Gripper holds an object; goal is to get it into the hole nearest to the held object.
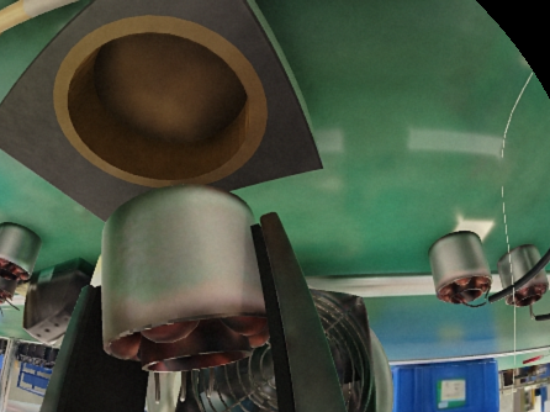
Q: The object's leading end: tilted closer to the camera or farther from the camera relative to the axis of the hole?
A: farther

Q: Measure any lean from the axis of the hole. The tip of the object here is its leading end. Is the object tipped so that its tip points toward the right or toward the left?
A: Its tip points toward the left.

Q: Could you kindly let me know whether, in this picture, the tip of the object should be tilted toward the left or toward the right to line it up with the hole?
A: The tip should be tilted toward the right.

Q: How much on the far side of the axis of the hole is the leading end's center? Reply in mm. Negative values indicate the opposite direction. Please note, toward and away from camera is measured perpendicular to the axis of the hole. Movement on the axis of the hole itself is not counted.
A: 25

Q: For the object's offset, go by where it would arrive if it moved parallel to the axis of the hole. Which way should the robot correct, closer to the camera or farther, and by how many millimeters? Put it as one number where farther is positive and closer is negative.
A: -25 mm

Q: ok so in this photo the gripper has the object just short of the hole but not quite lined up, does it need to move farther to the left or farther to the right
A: farther to the left
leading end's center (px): [179, 236]
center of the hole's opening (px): [154, 118]
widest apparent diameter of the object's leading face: 154 px
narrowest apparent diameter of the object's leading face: 87 px
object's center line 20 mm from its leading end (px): [188, 299]
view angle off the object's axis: 56°
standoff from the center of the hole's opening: 20 mm
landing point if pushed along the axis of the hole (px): [188, 187]
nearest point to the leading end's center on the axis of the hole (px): [136, 167]
